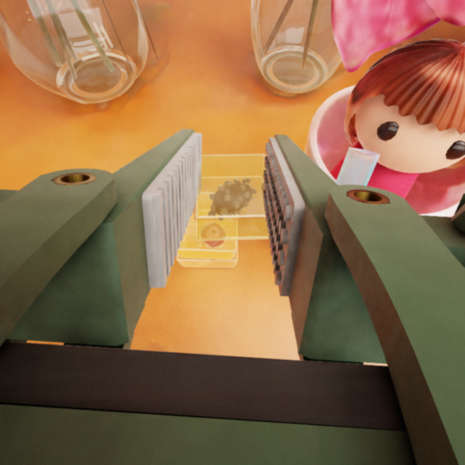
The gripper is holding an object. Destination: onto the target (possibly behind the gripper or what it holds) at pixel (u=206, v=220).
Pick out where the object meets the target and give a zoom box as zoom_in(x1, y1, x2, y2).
zoom_in(110, 110, 320, 320)
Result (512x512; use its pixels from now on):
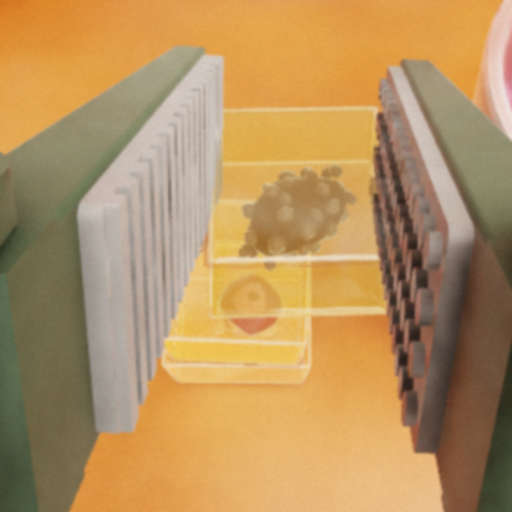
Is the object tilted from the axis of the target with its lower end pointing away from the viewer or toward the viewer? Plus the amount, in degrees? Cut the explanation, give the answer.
4° toward
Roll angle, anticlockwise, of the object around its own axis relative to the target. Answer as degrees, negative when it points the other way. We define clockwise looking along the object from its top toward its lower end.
4
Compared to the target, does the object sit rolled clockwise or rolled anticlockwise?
Anticlockwise
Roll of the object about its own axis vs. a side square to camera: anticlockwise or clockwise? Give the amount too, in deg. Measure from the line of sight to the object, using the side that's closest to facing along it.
4° anticlockwise
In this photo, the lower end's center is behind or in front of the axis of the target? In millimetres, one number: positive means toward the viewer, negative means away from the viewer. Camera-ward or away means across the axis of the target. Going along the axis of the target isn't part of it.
5
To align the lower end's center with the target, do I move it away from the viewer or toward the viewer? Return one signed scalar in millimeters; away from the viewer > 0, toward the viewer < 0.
5
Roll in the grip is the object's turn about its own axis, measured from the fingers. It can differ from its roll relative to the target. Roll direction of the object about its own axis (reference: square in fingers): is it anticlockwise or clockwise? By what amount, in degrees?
6° anticlockwise
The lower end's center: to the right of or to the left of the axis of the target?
Right
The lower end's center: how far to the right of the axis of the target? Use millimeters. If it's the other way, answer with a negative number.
11
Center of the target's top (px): (235, 267)
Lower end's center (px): (296, 235)
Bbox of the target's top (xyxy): [151, 195, 313, 346]
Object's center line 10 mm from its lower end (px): (297, 200)
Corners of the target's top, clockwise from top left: (169, 195), (313, 201), (308, 346), (151, 339)
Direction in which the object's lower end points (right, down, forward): [-0.02, 0.48, 0.88]
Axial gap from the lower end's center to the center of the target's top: 21 mm
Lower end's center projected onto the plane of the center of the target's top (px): (294, 288)
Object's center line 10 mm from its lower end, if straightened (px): (297, 204)
